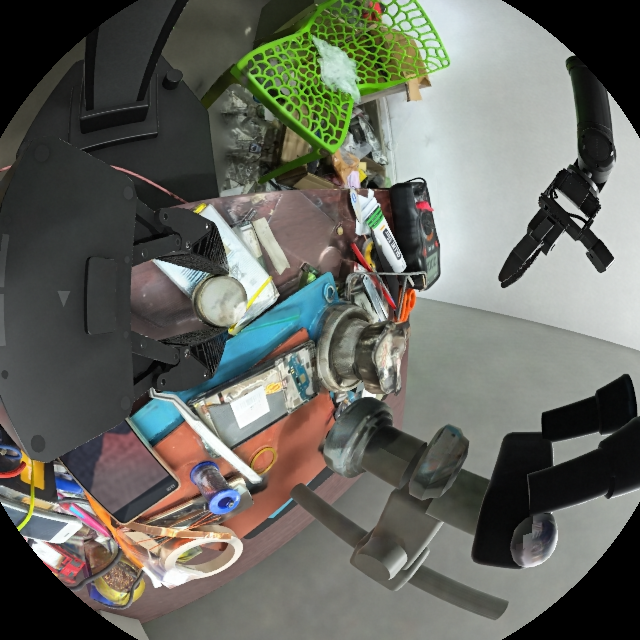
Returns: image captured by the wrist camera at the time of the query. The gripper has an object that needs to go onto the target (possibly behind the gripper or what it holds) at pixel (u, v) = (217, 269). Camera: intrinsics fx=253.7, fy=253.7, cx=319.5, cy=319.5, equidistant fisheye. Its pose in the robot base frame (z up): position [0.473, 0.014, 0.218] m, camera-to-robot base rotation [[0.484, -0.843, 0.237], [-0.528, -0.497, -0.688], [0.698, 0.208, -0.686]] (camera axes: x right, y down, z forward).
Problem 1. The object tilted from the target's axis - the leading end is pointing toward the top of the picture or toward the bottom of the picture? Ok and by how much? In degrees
Down, 7 degrees

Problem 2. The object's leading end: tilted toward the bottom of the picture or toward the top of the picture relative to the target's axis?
Down

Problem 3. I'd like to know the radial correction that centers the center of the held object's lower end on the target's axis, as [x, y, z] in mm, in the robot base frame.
[23.1, 11.3, 0.0]

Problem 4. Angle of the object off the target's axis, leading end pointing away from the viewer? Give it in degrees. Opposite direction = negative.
7

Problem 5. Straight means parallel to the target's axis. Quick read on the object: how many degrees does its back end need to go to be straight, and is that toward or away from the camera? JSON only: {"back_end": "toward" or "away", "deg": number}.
{"back_end": "away", "deg": 7}

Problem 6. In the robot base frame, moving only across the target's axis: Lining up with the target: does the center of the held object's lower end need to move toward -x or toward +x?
+x

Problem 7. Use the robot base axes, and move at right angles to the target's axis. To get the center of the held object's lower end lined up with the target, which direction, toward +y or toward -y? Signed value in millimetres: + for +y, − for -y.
11

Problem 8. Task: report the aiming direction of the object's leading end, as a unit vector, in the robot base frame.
[-0.08, -0.16, -0.98]

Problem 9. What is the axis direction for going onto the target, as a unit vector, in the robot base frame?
[0.00, 0.00, -1.00]

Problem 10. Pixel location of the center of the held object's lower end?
[216, 301]

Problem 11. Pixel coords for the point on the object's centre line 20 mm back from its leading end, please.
[224, 301]

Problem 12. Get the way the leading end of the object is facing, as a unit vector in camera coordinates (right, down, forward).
[-0.64, -0.06, 0.77]

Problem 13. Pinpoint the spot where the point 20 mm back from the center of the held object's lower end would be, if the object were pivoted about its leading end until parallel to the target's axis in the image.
[226, 305]

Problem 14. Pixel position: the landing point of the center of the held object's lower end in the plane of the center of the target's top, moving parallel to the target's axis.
[211, 299]

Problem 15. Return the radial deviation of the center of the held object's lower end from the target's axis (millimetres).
26 mm
